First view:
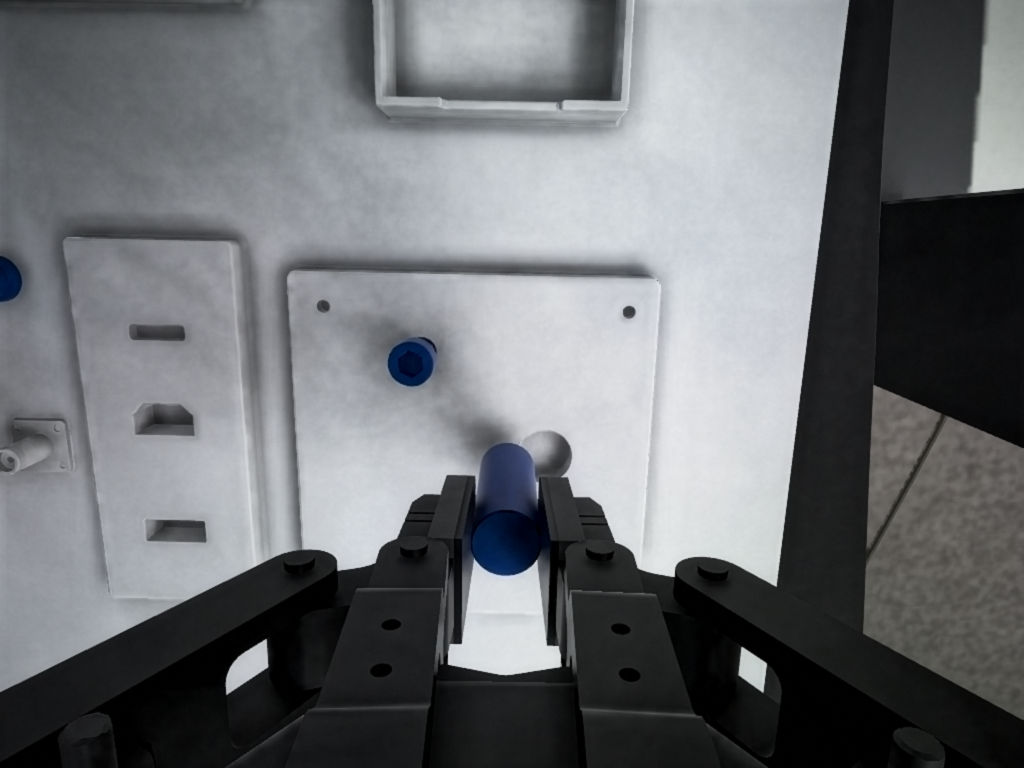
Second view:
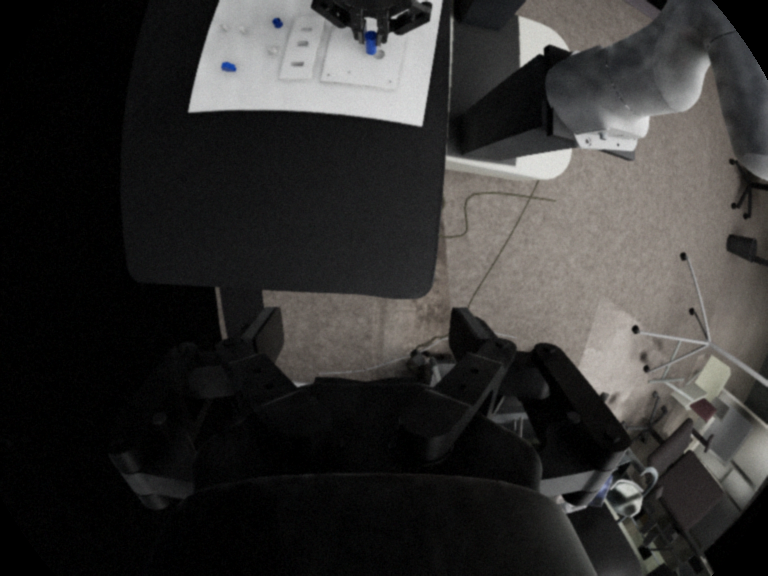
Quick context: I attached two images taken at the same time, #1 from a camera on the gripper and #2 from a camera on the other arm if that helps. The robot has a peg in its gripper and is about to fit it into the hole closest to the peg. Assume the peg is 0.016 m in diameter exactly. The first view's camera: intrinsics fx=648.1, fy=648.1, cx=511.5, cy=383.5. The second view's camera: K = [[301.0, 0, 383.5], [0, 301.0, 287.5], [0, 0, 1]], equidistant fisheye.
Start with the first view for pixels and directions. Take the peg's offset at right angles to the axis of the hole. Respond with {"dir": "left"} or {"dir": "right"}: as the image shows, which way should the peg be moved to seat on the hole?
{"dir": "right"}
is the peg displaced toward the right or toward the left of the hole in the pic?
toward the left
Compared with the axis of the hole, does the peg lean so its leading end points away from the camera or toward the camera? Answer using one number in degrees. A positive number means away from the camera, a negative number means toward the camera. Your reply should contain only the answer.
0
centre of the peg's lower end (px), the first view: [507, 468]
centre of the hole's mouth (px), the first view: [543, 456]
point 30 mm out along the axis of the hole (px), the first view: [547, 494]
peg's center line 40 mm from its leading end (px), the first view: [506, 526]
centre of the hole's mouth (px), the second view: [378, 54]
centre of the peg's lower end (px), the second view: [371, 50]
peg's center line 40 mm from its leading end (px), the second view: [371, 38]
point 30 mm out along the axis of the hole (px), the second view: [379, 45]
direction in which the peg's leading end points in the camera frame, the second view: [-0.04, -0.31, 0.95]
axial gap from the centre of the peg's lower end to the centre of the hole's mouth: 10 mm
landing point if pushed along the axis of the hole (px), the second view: [371, 53]
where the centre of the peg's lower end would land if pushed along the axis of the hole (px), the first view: [507, 457]
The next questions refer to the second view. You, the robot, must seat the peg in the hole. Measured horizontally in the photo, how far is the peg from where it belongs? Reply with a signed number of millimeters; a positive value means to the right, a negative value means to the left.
-11 mm
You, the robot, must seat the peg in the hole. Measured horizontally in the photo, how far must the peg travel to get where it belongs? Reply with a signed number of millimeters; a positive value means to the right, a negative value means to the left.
+11 mm
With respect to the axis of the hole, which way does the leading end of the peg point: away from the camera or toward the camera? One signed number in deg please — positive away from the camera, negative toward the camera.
0
